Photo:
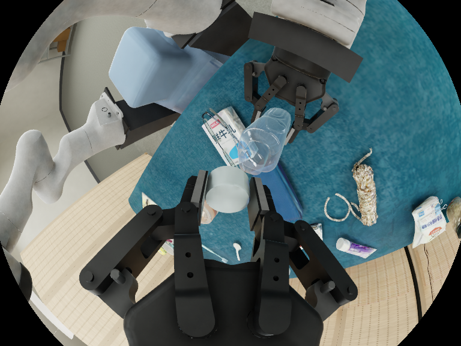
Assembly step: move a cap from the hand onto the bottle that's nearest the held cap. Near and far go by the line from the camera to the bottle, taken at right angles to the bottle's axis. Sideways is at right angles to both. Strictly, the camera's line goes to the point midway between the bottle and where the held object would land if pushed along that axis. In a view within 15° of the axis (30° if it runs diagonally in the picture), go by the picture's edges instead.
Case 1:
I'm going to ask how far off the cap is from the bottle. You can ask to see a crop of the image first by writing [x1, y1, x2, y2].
[190, 110, 290, 210]
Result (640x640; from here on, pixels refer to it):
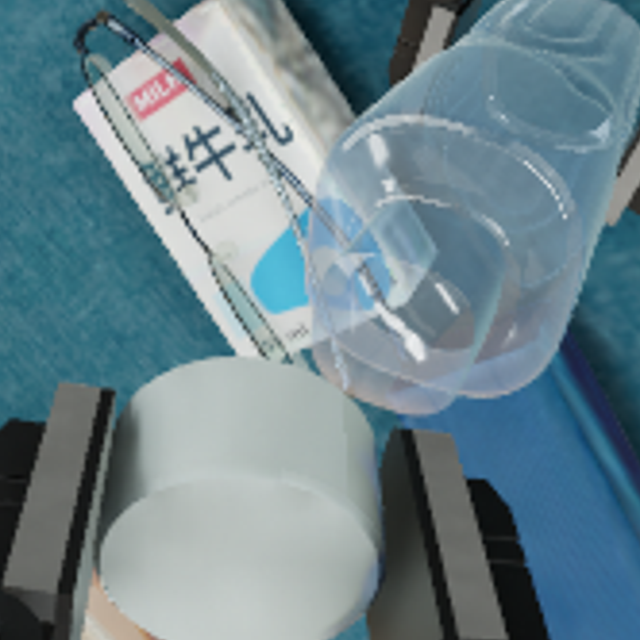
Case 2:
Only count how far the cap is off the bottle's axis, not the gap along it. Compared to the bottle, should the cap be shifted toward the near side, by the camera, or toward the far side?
Toward the near side, 3.7 mm.
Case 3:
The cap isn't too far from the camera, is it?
Yes, it is.
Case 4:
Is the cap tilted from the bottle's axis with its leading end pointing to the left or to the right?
left
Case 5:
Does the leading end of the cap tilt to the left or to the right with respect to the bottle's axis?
left
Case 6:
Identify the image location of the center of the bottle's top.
(389, 336)
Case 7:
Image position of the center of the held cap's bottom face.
(243, 463)
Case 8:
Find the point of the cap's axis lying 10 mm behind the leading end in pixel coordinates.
(241, 522)
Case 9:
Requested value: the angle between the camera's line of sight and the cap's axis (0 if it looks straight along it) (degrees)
45
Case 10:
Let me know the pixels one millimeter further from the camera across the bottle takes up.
5.6
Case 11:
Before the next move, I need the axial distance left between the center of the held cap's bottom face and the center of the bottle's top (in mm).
38.0
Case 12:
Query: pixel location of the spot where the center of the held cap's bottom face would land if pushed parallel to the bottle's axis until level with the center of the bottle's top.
(344, 330)
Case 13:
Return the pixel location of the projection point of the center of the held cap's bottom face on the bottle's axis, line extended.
(297, 473)
